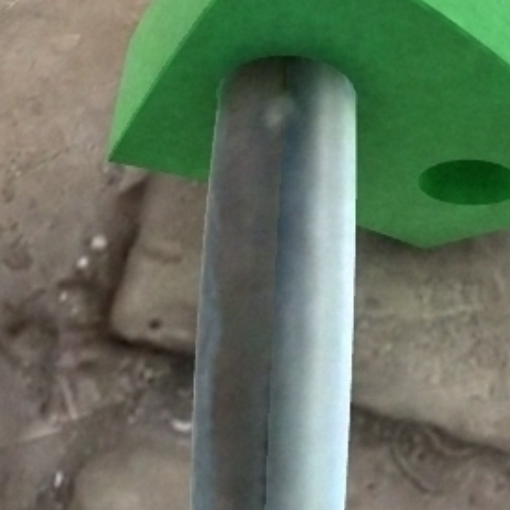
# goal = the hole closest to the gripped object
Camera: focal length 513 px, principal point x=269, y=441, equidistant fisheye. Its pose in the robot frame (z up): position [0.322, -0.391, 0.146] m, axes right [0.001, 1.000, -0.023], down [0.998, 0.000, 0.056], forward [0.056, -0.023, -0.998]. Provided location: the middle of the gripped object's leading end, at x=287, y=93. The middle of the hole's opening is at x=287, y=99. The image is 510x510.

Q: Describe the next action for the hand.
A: Move the gripped object 0.27 cm farther from the camera. Then slide it straight in.
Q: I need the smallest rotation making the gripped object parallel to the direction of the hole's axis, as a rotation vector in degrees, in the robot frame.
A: [0, 1, -1]
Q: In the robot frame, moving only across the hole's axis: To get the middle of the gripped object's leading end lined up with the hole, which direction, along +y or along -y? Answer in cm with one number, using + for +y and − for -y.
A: -0.01
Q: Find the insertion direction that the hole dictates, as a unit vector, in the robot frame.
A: [-1.00, 0.06, 0.00]
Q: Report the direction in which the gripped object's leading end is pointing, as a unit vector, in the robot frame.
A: [-1.00, 0.04, -0.01]
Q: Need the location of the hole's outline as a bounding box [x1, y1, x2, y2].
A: [216, 57, 357, 133]
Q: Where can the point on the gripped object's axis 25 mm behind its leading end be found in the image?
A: x=282, y=231
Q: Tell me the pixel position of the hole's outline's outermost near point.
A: x=289, y=57
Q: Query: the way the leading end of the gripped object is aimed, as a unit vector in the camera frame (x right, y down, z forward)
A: [0.04, -1.00, -0.05]
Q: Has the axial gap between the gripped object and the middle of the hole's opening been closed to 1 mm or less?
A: yes
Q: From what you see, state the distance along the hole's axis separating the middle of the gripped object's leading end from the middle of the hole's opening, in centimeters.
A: 0.07
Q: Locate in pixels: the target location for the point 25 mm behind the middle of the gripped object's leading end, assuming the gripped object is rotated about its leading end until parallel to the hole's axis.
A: x=280, y=231
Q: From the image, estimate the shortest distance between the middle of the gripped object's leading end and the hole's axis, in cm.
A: 0.27
